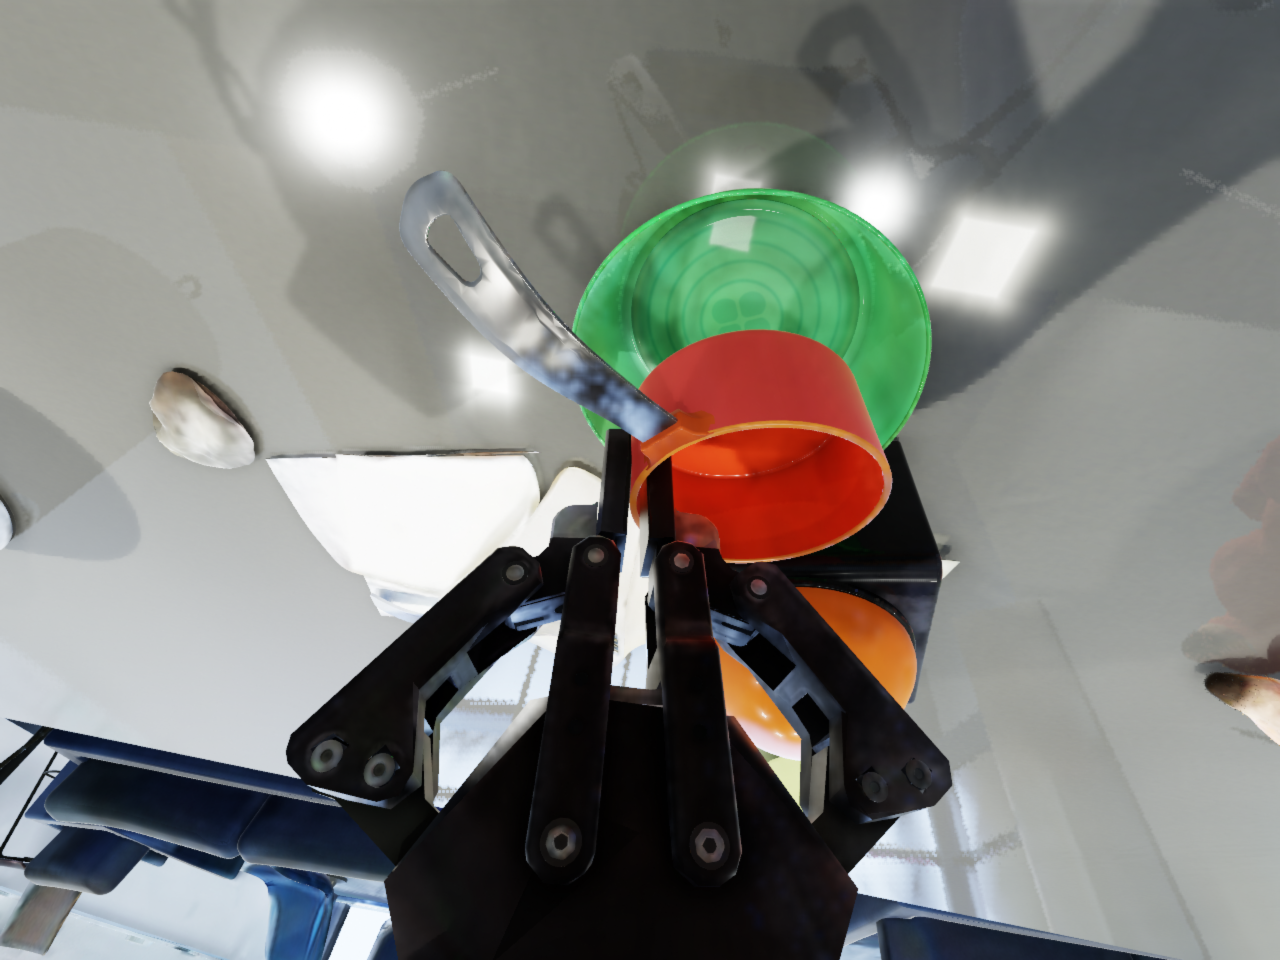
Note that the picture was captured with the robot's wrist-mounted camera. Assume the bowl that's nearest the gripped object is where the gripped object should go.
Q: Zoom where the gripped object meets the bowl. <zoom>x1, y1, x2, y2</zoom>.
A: <zoom>450, 10, 1070, 630</zoom>
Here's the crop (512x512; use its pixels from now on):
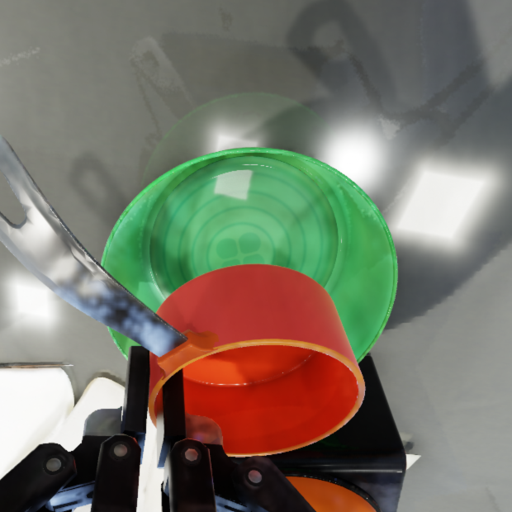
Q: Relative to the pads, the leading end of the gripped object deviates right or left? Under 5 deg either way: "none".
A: none
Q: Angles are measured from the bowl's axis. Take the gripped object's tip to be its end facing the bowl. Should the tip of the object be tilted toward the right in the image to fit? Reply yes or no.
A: yes
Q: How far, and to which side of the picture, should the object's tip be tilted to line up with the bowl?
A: 8° to the right
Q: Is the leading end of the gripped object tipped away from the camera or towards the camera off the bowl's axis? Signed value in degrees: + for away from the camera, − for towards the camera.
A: -15
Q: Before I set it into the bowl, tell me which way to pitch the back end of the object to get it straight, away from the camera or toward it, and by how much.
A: Toward the camera by 15°
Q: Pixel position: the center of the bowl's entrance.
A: (238, 305)
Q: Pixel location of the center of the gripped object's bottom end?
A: (236, 329)
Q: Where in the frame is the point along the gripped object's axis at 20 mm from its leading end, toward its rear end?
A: (242, 370)
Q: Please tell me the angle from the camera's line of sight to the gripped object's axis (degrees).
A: 50
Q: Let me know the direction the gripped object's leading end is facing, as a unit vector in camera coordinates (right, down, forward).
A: [-0.02, -0.83, 0.55]
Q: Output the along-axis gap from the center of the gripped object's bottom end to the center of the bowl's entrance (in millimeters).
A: 15.4
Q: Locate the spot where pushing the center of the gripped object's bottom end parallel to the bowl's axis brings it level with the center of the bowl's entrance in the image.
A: (236, 307)
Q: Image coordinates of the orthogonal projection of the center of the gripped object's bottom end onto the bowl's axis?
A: (238, 326)
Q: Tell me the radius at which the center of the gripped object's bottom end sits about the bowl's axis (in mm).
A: 1.3
